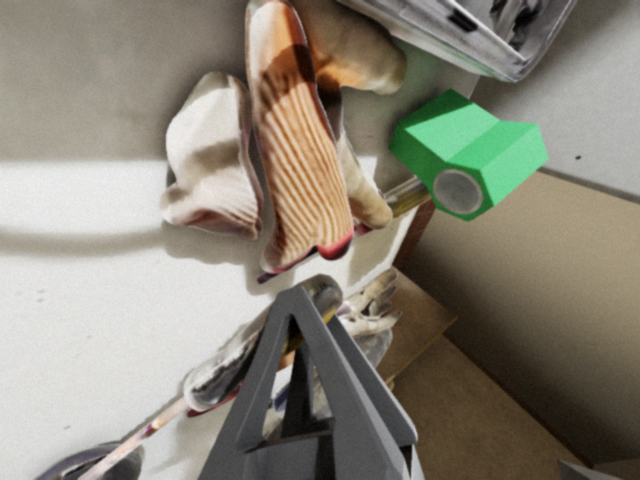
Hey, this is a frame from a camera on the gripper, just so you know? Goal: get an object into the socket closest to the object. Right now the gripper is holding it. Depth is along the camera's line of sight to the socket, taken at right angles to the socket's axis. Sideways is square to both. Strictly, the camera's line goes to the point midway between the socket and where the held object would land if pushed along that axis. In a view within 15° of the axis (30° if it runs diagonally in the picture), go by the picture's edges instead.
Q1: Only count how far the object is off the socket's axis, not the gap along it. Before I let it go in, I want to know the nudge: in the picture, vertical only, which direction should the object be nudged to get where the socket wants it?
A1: Down
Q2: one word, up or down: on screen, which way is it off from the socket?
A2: up
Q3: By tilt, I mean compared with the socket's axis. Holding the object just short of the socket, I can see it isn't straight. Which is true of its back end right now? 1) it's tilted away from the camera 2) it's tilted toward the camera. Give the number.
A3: 1
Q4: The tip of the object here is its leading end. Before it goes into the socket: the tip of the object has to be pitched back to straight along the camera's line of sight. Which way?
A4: Away from the lens
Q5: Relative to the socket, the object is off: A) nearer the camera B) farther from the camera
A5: A
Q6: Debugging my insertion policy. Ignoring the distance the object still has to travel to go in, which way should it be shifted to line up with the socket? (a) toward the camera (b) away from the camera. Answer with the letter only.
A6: b
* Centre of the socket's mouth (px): (455, 192)
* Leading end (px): (337, 282)
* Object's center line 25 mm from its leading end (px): (303, 309)
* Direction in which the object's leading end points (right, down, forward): [0.79, -0.61, 0.00]
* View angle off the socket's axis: 47°
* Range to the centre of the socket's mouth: 17.2 cm
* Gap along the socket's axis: 99.6 mm
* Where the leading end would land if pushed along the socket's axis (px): (454, 189)
